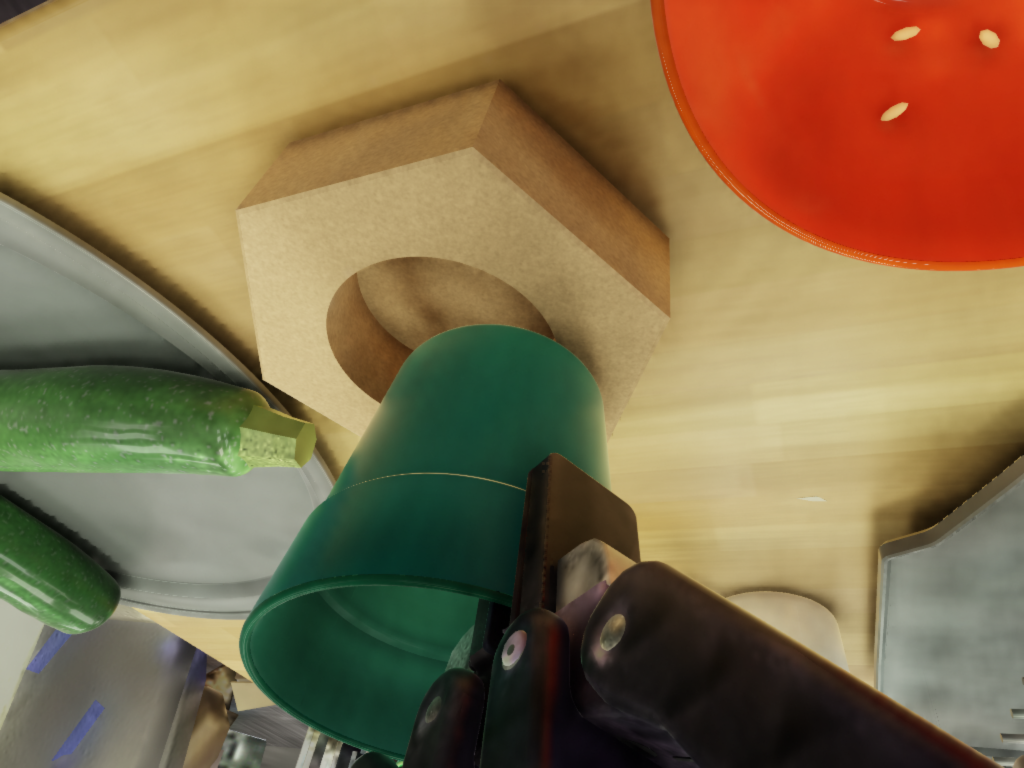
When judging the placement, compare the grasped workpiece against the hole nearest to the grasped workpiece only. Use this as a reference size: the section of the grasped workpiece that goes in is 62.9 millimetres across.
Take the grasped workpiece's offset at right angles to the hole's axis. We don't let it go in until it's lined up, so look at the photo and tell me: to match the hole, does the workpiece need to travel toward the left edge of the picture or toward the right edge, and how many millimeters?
Toward the left edge, 19 mm

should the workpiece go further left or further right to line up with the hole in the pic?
further left

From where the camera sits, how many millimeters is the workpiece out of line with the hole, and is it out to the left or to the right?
19 mm, to the right

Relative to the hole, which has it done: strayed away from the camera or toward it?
away

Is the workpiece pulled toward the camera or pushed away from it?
pushed

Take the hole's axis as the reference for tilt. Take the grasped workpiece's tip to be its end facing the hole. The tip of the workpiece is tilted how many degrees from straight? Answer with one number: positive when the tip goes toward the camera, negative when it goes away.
-7°

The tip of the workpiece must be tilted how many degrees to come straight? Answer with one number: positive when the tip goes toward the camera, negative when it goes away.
+7°

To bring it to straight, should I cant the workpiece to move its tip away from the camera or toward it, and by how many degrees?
Tip toward the camera, 7°
